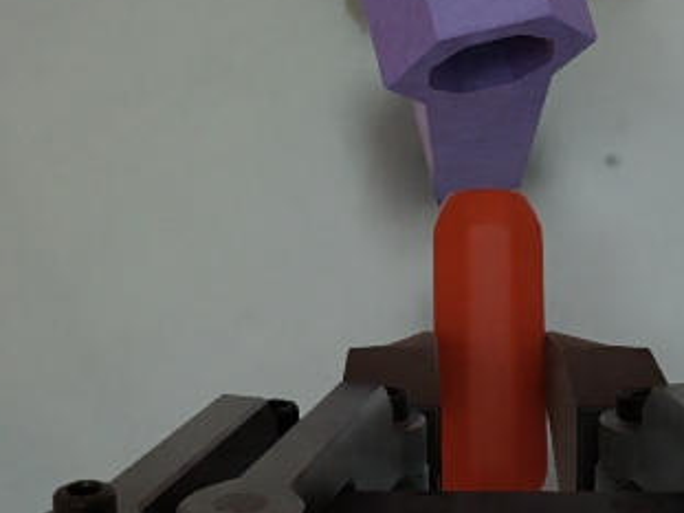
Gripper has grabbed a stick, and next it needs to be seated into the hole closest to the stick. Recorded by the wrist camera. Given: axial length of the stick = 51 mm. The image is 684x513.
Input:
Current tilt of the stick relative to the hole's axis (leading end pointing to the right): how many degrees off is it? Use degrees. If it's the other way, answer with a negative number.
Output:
14.0
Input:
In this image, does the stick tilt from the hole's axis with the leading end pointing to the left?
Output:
no
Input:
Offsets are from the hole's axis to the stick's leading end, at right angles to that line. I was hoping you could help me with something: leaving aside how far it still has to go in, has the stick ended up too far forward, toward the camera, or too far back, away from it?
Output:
back
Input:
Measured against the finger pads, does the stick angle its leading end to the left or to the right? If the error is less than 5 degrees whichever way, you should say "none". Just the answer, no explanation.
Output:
none
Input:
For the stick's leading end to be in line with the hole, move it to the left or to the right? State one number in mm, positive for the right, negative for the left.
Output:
6.2
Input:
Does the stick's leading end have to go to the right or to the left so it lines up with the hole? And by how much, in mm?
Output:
right, 6.2 mm
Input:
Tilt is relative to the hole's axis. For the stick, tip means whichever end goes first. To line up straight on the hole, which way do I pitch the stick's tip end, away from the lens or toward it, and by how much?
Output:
Away from the lens, 6.7°
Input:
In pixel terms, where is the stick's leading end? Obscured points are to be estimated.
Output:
(486, 193)
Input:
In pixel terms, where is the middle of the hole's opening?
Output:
(491, 65)
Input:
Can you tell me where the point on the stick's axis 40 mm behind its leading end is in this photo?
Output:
(490, 443)
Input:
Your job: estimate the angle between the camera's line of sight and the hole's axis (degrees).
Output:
69.2 degrees
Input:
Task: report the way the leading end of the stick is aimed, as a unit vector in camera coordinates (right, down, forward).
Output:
[0.01, -0.98, 0.20]
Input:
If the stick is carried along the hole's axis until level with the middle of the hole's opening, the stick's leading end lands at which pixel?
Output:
(461, 101)
